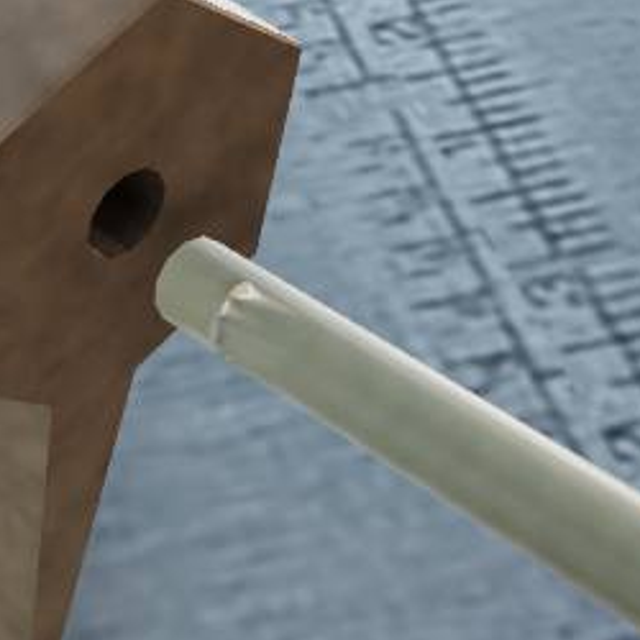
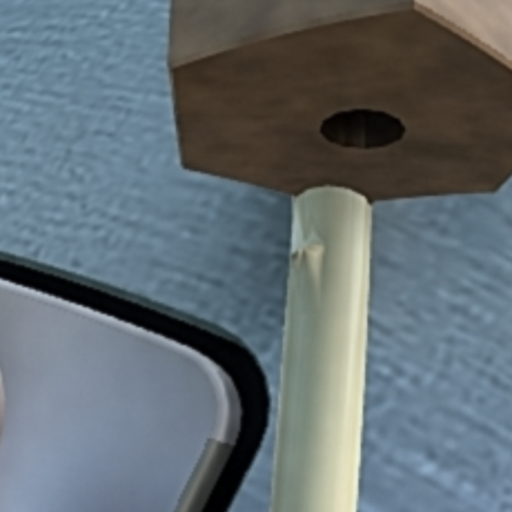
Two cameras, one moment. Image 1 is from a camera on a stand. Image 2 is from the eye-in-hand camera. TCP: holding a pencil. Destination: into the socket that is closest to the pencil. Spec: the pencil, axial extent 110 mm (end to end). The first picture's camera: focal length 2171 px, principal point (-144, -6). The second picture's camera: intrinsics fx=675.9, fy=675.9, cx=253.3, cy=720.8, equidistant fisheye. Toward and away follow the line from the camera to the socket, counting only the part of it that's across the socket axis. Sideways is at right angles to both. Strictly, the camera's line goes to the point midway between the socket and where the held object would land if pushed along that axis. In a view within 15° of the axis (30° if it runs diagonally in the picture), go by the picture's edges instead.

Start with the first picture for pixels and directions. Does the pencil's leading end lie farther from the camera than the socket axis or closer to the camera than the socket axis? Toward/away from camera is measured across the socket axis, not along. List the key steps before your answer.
The first picture: leading end at (191, 280), socket at (126, 213)
The second picture: leading end at (332, 207), socket at (362, 129)
Let g be the gap along the axis, d the offset away from the first picture's camera, and s the offset downward in the first picture
s ≈ 1.3 mm
In the first picture it looks 7.2 mm out along the axis: 0.84 g + 0.54 d = 7.2
In the second picture it looks -3.3 mm across the axis (right is positive): 0.59 d - 0.8 s = -3.3
Solving: g = 11.0 mm, d = -3.8 mm
Answer: Closer

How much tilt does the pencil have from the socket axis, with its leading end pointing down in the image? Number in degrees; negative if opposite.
4

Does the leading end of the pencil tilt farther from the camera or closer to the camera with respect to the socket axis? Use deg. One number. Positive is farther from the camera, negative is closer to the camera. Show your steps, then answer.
If it were straight, the pencil would be seen about 59° from end-on
It's seen about 49° from end-on
Its tail end leans 59 - 49 = 10° closer to the camera, so its leading end points farther from the camera
Answer: 10

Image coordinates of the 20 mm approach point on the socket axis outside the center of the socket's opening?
(300, 341)

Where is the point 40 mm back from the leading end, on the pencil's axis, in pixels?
(590, 529)

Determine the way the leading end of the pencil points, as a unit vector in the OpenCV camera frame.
[-0.54, -0.31, 0.79]

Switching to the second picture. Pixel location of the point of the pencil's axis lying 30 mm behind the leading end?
(314, 488)

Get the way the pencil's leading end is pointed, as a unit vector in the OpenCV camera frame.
[0.08, -0.99, -0.15]

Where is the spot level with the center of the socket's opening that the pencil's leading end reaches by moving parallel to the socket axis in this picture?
(329, 119)

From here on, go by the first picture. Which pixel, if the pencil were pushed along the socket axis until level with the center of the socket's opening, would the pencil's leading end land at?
(97, 211)

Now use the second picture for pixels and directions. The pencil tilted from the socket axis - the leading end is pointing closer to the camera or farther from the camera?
Farther

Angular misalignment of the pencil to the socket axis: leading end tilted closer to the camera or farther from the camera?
Farther
